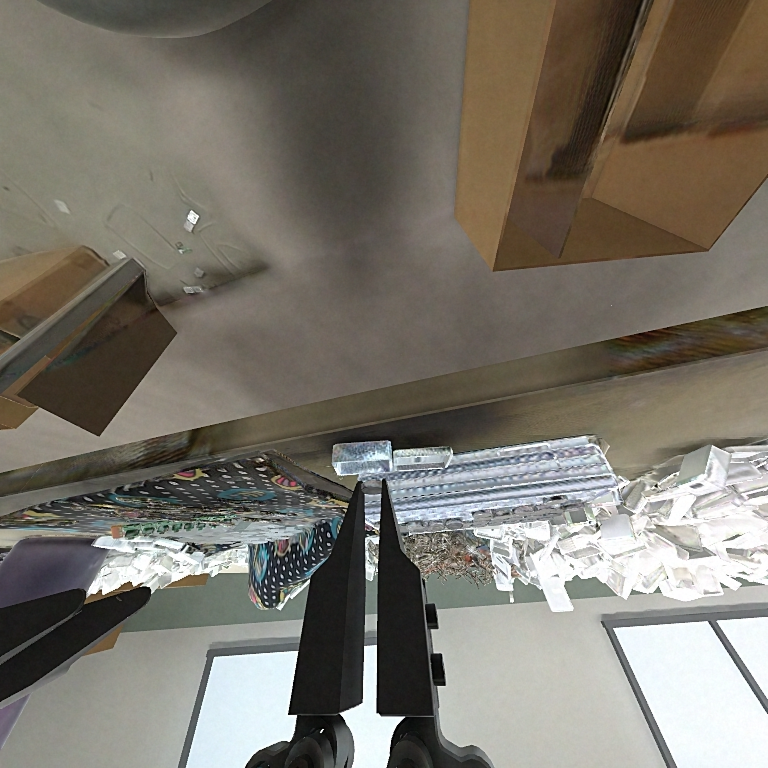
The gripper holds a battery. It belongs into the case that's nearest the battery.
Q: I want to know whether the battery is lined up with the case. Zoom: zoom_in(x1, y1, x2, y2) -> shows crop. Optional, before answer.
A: zoom_in(310, 390, 440, 520)
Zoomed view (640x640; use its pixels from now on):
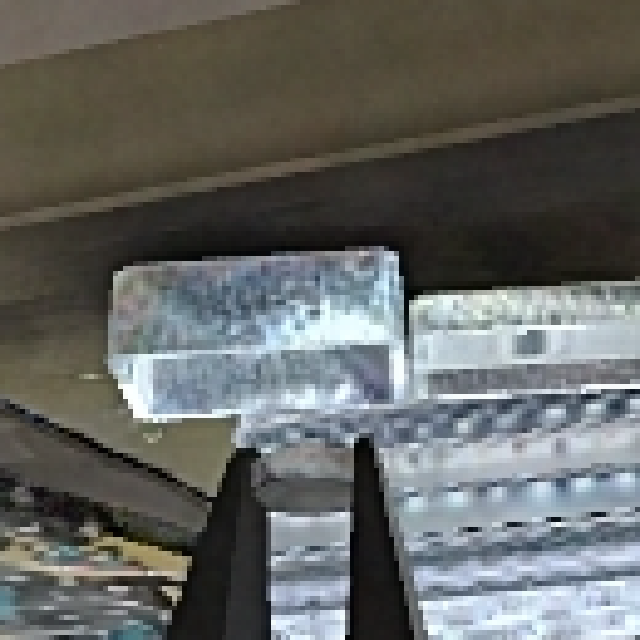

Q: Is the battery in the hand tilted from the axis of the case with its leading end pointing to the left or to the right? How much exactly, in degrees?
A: 1° right

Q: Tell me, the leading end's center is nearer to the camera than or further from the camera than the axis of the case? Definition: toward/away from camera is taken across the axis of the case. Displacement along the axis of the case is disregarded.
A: nearer

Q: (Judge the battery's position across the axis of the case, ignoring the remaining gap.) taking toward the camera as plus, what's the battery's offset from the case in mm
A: +4.2 mm
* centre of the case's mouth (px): (264,381)
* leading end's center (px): (313,460)
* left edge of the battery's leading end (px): (248,462)
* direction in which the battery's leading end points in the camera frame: [-0.05, -0.76, 0.65]
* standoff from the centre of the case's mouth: 8.7 mm
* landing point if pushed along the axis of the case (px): (310,363)
